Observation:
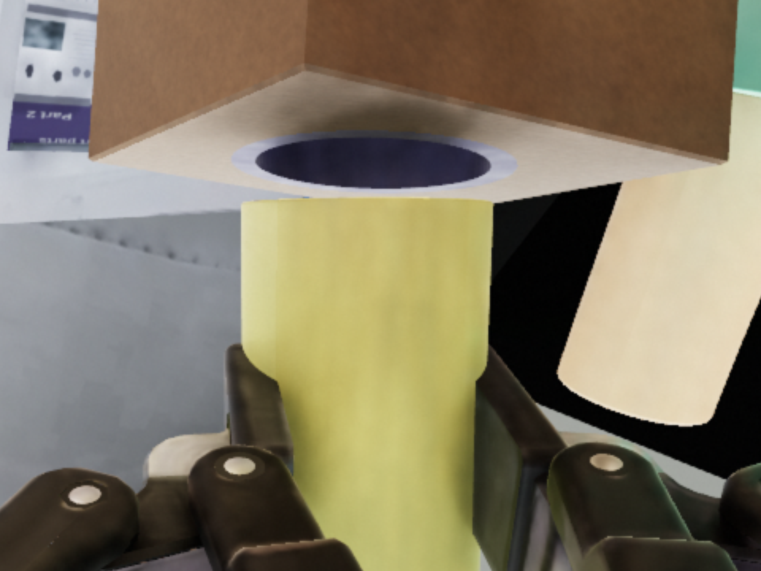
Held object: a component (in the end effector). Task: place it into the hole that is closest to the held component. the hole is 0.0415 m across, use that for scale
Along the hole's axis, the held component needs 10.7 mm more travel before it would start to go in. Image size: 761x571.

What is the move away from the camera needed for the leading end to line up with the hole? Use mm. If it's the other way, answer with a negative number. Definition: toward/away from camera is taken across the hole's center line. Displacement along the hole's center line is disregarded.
23.7
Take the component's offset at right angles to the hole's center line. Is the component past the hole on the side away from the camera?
No
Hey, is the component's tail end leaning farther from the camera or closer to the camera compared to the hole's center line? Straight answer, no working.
farther
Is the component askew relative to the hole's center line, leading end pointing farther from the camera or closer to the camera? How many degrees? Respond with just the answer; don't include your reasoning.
8° closer
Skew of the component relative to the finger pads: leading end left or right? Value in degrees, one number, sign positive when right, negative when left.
1
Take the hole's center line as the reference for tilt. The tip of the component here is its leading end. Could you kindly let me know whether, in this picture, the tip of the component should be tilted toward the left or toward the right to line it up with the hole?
The tip should be tilted toward the right.
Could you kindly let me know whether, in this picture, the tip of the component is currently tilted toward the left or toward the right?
The tip is tilted toward the left.
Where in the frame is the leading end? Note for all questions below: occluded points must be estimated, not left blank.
[363, 202]
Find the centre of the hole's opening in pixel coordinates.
[371, 165]
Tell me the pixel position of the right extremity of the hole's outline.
[493, 169]
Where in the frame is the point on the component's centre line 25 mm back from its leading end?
[359, 363]
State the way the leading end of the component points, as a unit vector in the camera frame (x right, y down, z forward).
[0.00, -0.99, -0.12]
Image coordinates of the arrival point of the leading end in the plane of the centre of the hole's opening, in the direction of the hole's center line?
[368, 132]
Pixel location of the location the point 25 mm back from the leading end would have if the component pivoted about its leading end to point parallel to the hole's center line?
[353, 364]
